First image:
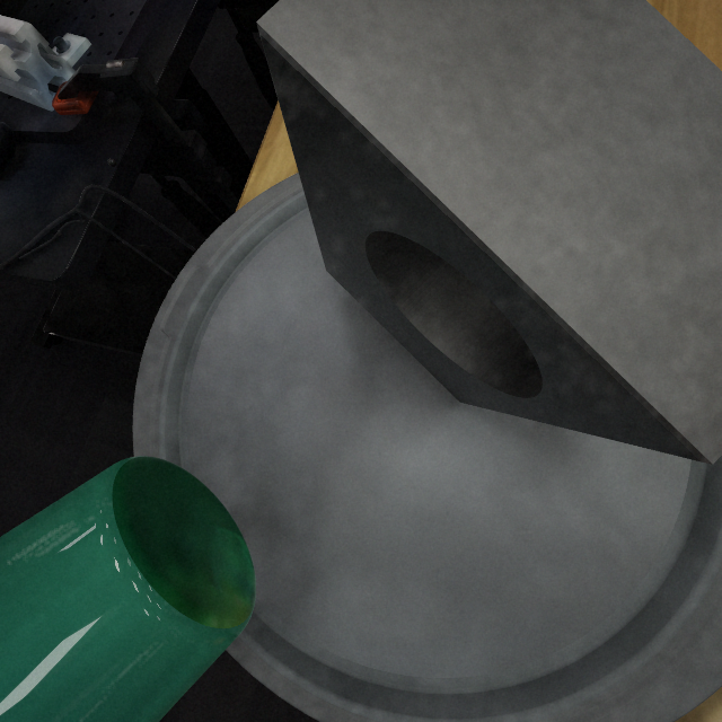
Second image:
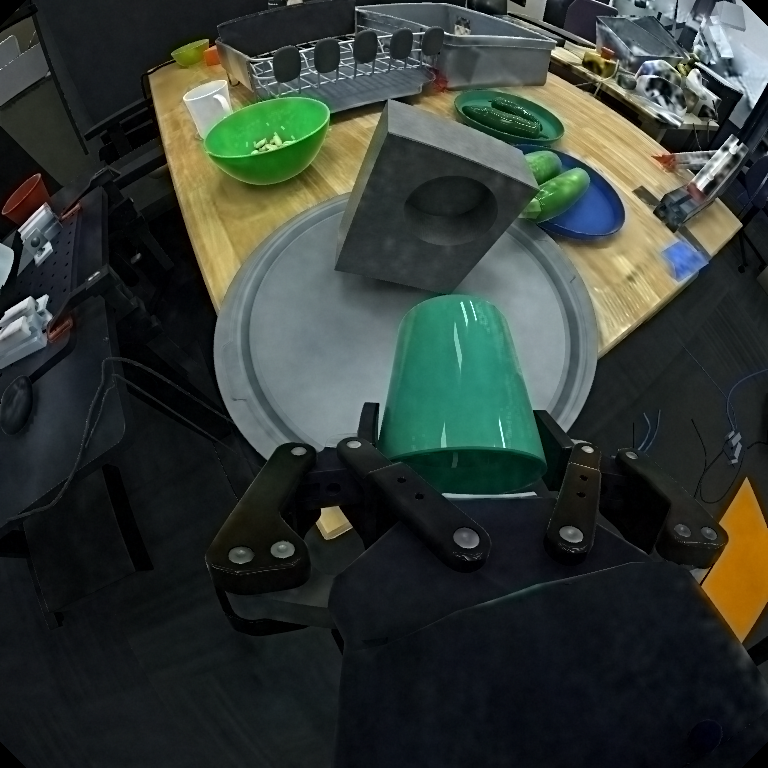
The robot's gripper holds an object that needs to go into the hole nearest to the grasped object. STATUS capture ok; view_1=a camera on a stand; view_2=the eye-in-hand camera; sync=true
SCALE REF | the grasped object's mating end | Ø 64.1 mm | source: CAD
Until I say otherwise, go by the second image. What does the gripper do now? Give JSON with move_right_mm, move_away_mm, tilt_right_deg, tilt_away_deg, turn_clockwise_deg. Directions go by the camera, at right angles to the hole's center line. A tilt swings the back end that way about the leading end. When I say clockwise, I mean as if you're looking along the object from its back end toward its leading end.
{"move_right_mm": 7.3, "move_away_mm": 3.6, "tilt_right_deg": 2, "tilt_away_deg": 8, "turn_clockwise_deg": 0}
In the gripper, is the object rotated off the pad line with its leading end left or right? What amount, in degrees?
1° right
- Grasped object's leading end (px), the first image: (198, 529)
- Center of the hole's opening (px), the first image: (443, 320)
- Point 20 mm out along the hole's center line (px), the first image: (396, 367)
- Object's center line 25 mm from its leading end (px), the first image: (123, 591)
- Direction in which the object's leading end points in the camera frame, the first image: [0.77, -0.62, 0.14]
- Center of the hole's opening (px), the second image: (450, 213)
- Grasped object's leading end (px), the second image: (454, 328)
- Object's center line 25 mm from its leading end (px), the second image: (456, 367)
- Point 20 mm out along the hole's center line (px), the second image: (454, 233)
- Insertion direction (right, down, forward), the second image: [0.00, -0.93, 0.37]
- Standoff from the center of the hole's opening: 94.1 mm
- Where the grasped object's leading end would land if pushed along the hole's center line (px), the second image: (439, 211)
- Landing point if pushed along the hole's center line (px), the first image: (423, 302)
